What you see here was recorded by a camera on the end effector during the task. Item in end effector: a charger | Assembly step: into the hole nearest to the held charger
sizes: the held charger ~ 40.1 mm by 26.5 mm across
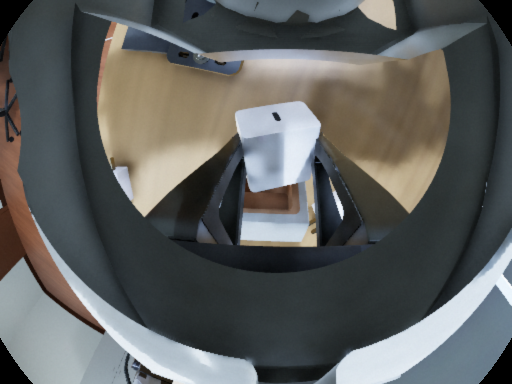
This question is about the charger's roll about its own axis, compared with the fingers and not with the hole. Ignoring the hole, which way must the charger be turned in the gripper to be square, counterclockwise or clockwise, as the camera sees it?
It must be turned clockwise in the gripper.
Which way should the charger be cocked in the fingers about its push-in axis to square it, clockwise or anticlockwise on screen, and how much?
clockwise, 17°
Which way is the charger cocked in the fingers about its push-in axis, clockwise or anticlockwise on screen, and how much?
anticlockwise, 17°
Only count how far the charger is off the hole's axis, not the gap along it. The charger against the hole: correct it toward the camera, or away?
toward the camera
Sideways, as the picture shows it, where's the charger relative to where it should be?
Too far right
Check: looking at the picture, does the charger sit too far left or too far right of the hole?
Too far right
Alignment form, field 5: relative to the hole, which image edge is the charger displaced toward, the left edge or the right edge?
Right edge
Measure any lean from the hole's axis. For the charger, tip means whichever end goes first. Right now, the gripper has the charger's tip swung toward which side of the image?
Right
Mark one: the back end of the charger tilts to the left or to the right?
left
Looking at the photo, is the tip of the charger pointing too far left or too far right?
It's pointing too far right.
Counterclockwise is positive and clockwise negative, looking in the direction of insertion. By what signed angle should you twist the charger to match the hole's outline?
-16°
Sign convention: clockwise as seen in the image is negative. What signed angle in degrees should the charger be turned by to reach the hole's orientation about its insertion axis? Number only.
-16
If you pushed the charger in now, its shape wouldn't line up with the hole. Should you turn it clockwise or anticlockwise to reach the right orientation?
Turn it clockwise.
